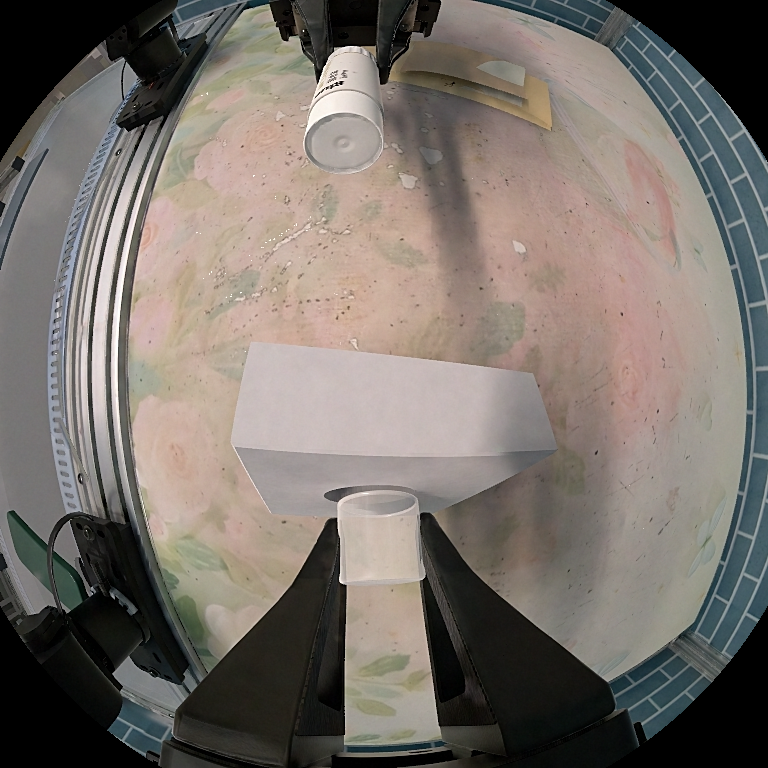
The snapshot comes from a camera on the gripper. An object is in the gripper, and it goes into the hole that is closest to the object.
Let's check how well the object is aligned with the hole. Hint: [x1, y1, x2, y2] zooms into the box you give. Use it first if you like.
[300, 430, 470, 600]
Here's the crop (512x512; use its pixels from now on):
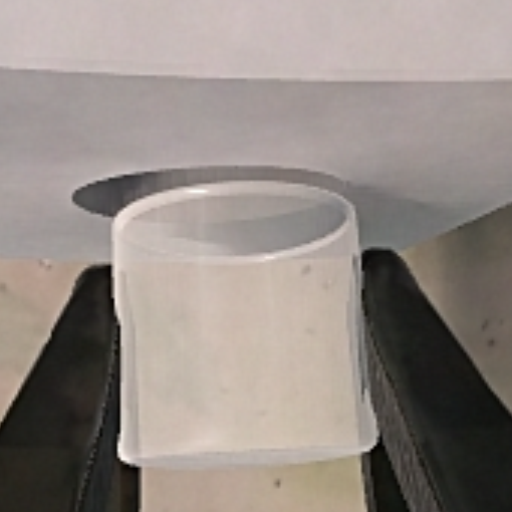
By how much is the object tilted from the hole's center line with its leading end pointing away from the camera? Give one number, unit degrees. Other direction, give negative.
9
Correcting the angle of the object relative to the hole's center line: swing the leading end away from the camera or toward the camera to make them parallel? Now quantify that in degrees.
Toward, 9 degrees
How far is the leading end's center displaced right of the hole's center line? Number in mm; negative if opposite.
3
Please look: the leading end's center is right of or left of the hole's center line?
Right
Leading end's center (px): (234,223)
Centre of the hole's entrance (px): (208,198)
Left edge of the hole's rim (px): (72,202)
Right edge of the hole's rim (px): (345,189)
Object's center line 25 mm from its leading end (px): (248,456)
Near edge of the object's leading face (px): (233,180)
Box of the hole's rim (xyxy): [71, 165, 345, 222]
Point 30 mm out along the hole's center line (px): (225,483)
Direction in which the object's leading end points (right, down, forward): [-0.06, -0.75, 0.66]
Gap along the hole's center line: 2 mm
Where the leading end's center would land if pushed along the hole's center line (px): (233,201)
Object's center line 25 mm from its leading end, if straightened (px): (249,456)
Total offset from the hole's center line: 4 mm
